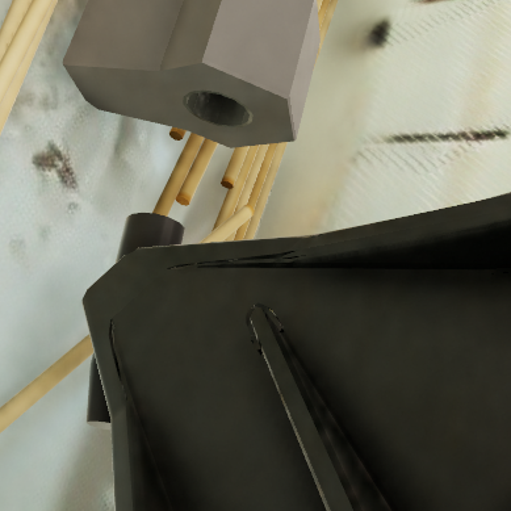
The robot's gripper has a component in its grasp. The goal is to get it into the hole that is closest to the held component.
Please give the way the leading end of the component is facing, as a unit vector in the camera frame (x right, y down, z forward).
[0.12, -0.84, 0.52]
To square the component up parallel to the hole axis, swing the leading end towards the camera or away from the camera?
Towards
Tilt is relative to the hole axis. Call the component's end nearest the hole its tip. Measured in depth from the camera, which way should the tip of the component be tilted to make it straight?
Toward the camera
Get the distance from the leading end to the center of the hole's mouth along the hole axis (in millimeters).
24.7 mm
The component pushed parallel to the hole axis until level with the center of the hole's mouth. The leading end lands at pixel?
[194, 104]
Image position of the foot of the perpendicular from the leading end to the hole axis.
[180, 231]
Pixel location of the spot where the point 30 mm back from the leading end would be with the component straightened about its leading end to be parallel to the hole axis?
[98, 402]
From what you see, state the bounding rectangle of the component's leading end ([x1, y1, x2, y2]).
[126, 212, 184, 237]
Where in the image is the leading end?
[155, 225]
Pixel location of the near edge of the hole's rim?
[222, 95]
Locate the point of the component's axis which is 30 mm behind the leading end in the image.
[115, 404]
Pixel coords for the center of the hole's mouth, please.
[217, 109]
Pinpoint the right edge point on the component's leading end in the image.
[184, 231]
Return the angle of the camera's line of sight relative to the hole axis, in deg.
64 deg
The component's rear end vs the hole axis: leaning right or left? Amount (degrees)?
Right, 5 deg
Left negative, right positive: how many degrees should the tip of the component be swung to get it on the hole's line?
5°
